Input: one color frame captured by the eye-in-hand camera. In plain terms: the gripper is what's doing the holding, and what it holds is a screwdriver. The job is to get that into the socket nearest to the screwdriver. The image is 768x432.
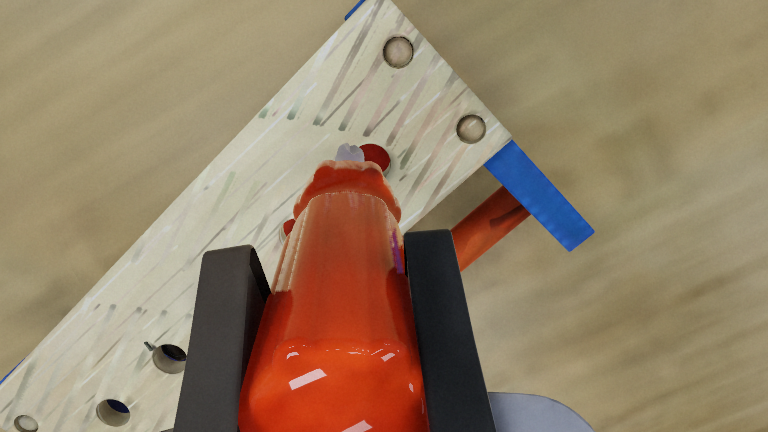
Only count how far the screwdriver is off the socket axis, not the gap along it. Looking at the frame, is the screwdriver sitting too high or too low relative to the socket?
Too high
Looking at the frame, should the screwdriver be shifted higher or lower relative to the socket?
Lower
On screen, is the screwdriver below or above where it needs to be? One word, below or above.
above
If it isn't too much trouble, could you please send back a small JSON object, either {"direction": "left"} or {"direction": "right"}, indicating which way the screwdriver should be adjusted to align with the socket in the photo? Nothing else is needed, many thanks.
{"direction": "right"}
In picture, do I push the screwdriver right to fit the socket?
Yes
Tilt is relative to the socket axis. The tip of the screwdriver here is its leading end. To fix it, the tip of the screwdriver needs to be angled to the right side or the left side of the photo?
It needs to be angled to the right side.
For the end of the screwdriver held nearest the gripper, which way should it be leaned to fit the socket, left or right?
left
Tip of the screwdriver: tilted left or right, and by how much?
Left by 4°
